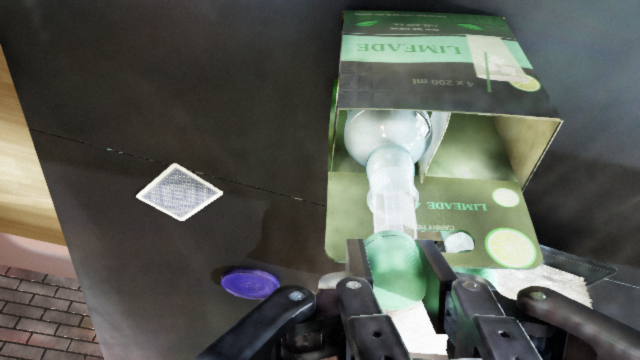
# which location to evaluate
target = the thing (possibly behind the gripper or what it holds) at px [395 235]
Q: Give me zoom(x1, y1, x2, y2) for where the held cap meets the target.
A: zoom(320, 200, 440, 320)
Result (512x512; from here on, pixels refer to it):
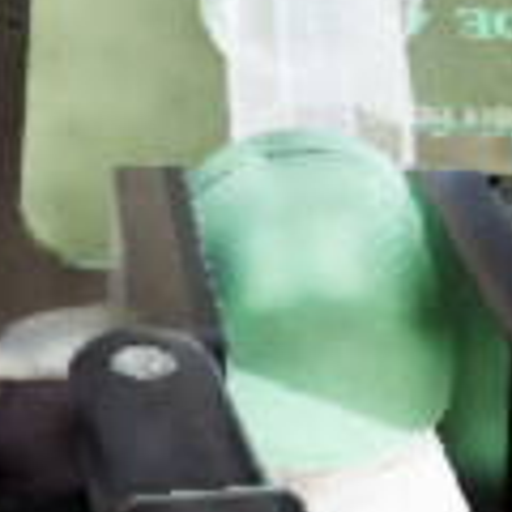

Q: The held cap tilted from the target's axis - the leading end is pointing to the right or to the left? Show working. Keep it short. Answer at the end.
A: Leading end at (290, 216)
20 mm back along its center line: (321, 369)
If it were straight, that would be at (302, 397)
The difference has a component of 20.8 px to the right
At about 10.71 px/mm, that's 20.8 / 10.71 = 1.9 mm
Its rear end leans asin(1.9 / 20) = 5° that way, so its leading end points to the left
So: Left

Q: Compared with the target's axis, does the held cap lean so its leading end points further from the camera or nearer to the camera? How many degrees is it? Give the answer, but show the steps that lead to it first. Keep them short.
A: If it were straight, the held cap would be seen about 59° from end-on
It's seen about 46° from end-on
Its rear end leans 59 - 46 = 13° nearer to the camera, so its leading end points further from the camera
So: Further, 13°
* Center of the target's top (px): (322, 149)
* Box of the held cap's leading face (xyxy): [171, 126, 410, 298]
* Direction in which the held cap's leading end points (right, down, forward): [0.01, -0.56, 0.83]
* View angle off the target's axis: 57°
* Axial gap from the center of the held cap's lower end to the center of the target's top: 8.1 mm
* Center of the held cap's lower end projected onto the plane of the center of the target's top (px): (285, 150)
